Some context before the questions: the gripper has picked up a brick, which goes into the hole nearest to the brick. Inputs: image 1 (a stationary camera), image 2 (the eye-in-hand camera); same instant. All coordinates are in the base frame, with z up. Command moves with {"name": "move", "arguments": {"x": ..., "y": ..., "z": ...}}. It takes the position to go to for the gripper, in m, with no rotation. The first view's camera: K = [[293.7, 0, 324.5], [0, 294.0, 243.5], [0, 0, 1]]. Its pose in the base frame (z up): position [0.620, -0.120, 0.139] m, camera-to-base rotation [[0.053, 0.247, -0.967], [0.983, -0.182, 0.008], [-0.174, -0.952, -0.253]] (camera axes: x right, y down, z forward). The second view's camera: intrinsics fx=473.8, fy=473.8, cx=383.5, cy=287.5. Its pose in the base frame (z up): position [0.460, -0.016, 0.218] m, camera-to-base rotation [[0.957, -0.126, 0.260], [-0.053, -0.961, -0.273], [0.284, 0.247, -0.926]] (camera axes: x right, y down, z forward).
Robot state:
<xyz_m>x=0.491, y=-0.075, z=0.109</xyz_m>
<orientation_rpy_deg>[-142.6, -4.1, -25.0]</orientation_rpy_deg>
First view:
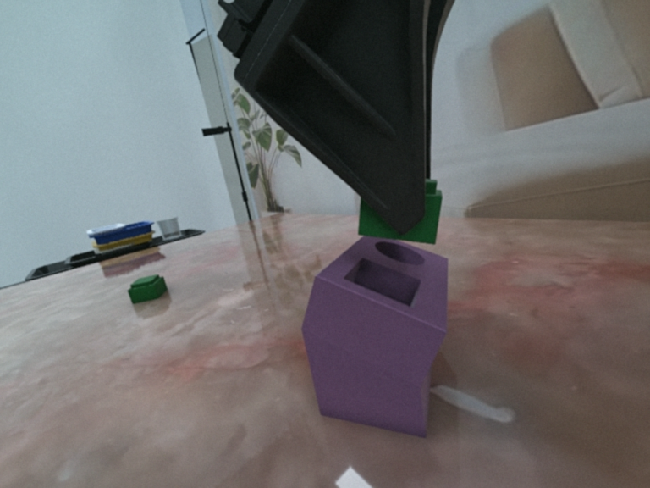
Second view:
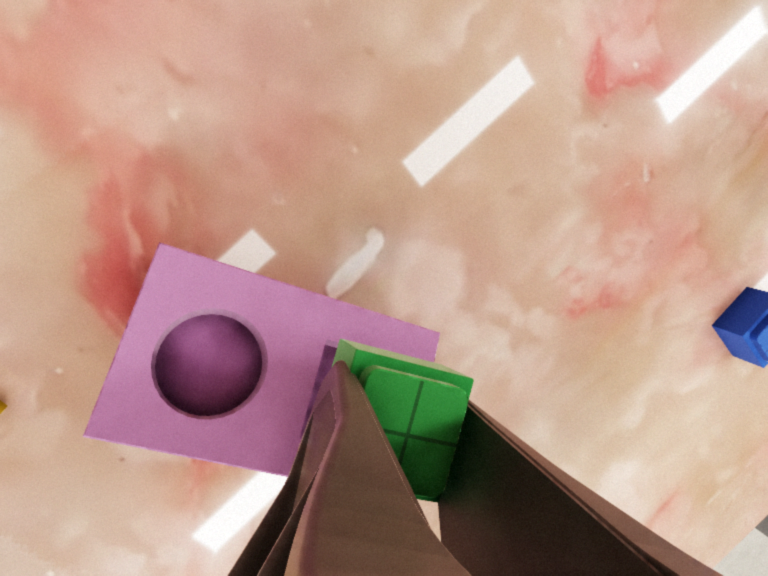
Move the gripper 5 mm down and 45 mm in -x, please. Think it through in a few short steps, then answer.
Now at x=0.491, y=-0.075, z=0.109
Move by x=-0.045, y=0.000, z=-0.005
x: 0.491 - 0.045 = 0.446
y: -0.075 + 0.000 = -0.075
z: 0.109 - 0.005 = 0.104
So: {"name": "move", "arguments": {"x": 0.446, "y": -0.075, "z": 0.104}}
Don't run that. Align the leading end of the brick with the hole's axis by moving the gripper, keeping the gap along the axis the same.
{"name": "move", "arguments": {"x": 0.494, "y": -0.075, "z": 0.109}}
